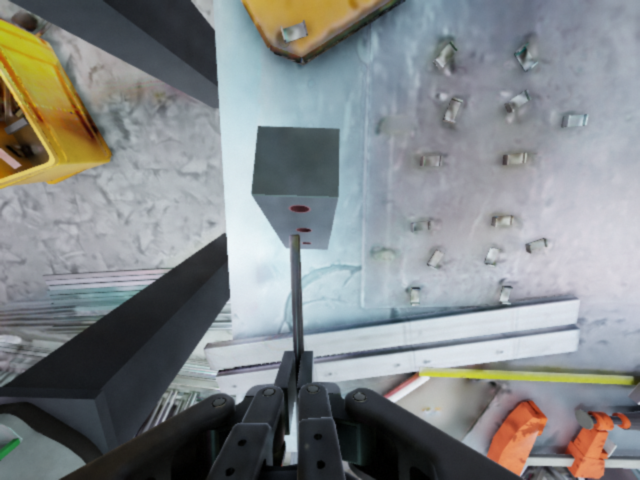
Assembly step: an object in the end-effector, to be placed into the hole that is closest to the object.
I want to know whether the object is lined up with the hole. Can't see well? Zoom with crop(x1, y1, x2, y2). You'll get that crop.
crop(230, 200, 330, 300)
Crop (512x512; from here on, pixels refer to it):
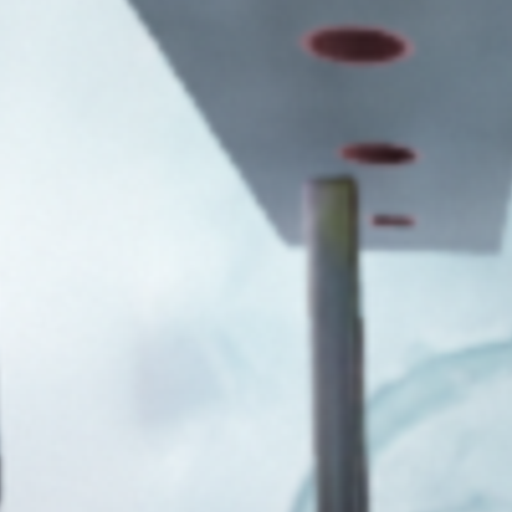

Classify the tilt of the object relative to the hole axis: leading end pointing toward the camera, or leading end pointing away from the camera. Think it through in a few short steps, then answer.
If it were straight, the object would be seen about 76° from end-on
It's seen about 90° from end-on
Its rear end leans 90 - 76 = 14° away from the camera, so its leading end points toward the camera
Answer: Toward

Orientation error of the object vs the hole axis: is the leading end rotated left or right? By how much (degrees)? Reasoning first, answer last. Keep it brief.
Leading end at [330, 176]
30 mm back along its center line: [340, 446]
If it were straight, that would be at [315, 452]
The difference has a component of 23.8 px right
At about 9.28 px/mm, that's 23.8 / 9.28 = 2.6 mm
Its rear end leans asin(2.6 / 30) = 5° that way, so its leading end points left
Answer: Left, 5 deg

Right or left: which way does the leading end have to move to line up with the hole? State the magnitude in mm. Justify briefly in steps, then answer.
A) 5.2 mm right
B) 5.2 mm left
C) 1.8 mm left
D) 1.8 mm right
Leading end at [330, 176], hole at [378, 154]
Gap along the axis ≈ 2.9 mm
Pushed straight in, it lands at [331, 151]
Its miss has a component of 47.2 px left
Scale that way ≈ 9.01 px/mm
Offset = 47.2 / 9.01 = 5.2 mm
Answer: A
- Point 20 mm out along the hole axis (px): [370, 333]
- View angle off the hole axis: 75 deg
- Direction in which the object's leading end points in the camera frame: [-0.03, -1.00, -0.03]
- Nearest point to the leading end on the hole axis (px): [377, 180]
